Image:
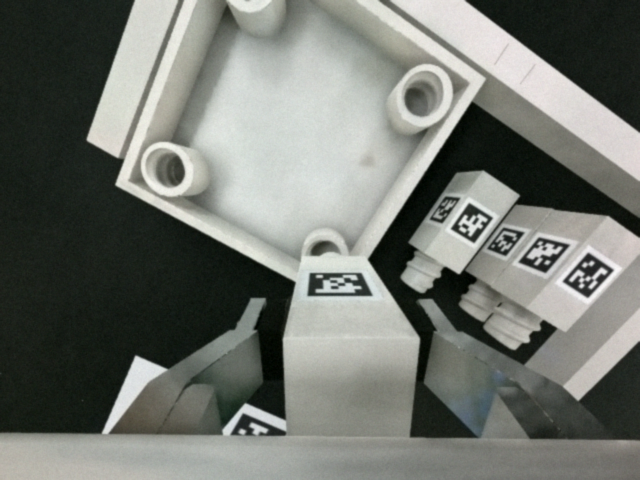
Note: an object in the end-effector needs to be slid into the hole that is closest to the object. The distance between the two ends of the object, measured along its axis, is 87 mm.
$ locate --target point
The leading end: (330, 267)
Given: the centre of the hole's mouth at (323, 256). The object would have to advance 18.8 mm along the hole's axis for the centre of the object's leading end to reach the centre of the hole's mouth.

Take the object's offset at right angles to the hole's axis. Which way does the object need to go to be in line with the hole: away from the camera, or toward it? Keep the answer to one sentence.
It needs to go toward the camera.
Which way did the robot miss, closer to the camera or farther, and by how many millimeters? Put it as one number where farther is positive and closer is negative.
+1.3 mm
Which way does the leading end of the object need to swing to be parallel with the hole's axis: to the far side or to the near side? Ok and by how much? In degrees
near side, 0.3°
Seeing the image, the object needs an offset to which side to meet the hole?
The left
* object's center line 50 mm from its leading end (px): (337, 311)
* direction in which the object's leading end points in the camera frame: [-0.01, -0.22, 0.98]
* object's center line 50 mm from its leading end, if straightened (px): (336, 312)
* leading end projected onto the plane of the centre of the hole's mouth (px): (329, 258)
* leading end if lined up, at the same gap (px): (324, 266)
